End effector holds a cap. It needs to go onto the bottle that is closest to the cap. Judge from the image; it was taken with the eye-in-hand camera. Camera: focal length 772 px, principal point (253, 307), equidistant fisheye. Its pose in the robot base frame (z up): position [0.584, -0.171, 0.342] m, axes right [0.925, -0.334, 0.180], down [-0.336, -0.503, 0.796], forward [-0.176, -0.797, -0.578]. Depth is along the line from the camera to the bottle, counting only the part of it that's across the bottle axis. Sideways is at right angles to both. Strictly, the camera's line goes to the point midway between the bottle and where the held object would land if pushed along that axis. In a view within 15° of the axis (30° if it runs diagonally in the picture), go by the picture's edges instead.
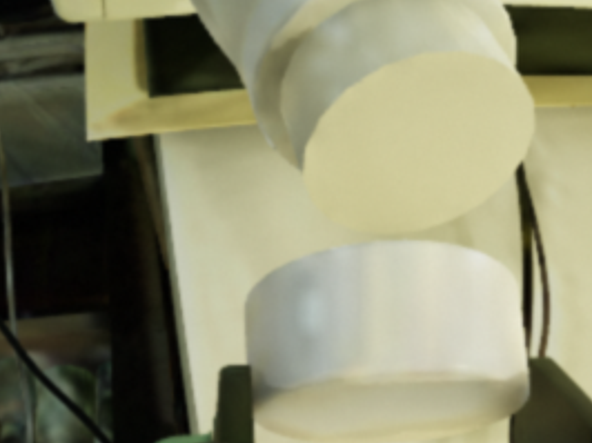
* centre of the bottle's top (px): (423, 151)
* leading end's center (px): (381, 300)
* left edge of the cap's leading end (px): (253, 320)
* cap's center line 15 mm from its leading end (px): (386, 363)
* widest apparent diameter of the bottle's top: 244 px
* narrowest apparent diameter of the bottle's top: 167 px
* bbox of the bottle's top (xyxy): [303, 52, 535, 233]
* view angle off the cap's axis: 67.0°
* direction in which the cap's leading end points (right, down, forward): [-0.01, -0.92, 0.39]
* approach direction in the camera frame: [-0.18, -0.80, 0.58]
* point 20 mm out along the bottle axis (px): (454, 216)
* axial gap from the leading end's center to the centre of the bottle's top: 22.0 mm
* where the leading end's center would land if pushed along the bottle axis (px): (356, 228)
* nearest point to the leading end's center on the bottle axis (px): (457, 223)
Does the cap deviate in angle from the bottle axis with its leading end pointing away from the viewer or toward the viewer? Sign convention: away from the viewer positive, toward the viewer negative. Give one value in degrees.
-8.5
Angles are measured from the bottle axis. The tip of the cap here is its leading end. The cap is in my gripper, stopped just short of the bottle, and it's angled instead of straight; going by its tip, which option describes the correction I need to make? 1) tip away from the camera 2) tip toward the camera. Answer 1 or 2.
1
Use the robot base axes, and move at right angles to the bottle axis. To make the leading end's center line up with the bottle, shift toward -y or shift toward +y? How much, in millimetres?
17.6 mm +y
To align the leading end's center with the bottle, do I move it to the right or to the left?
right
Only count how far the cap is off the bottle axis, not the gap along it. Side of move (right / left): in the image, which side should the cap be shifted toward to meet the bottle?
Right
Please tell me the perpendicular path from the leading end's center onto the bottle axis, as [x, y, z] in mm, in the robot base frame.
[20.7, 17.6, 0.0]
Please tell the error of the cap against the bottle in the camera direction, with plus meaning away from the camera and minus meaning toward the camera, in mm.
+16.5 mm
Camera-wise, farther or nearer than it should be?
Farther
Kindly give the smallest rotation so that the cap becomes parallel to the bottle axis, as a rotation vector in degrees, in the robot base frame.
[-9, 13, 0]
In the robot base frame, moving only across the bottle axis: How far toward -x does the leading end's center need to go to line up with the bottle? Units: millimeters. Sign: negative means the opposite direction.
-20.7
